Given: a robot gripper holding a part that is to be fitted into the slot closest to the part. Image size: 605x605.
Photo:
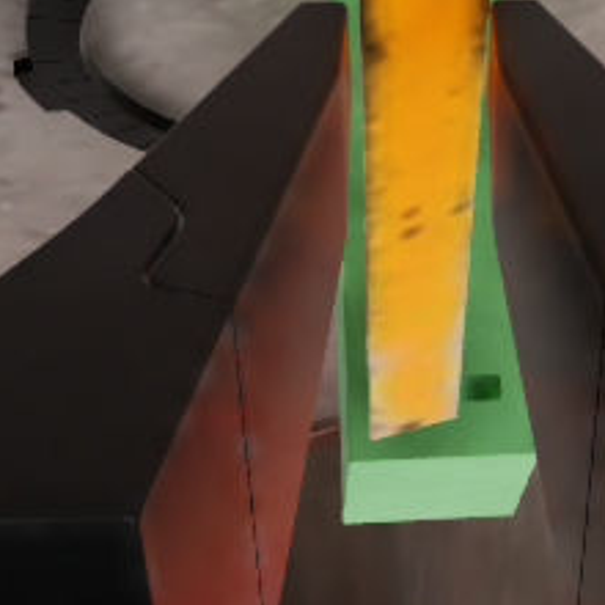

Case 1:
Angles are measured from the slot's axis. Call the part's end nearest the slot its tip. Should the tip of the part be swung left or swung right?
It should be swung left.

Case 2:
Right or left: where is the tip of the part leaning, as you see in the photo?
right

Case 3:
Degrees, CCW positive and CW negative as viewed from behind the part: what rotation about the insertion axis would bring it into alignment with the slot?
-12°

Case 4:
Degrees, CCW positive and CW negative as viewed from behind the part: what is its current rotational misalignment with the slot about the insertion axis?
12°

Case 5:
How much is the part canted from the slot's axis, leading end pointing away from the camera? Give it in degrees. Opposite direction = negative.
-4

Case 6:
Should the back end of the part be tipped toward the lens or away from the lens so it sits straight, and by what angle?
Toward the lens, 4°

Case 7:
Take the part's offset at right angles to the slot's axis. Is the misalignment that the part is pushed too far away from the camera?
No

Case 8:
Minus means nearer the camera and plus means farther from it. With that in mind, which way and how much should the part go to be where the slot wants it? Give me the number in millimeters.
+8 mm

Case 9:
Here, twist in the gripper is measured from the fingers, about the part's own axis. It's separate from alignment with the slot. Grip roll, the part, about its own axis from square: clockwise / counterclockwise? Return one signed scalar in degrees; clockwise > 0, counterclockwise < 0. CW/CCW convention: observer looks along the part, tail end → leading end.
-15

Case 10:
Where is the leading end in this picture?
[413, 426]

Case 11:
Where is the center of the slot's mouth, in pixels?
[448, 389]

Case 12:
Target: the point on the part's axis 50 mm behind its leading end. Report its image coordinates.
[414, 258]

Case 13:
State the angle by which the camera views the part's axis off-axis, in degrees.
20°

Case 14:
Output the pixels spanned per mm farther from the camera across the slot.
7.2

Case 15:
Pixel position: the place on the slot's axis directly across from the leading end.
[453, 371]

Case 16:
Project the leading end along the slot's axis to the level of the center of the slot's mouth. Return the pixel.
[410, 442]

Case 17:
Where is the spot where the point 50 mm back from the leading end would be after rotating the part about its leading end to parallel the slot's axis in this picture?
[439, 291]
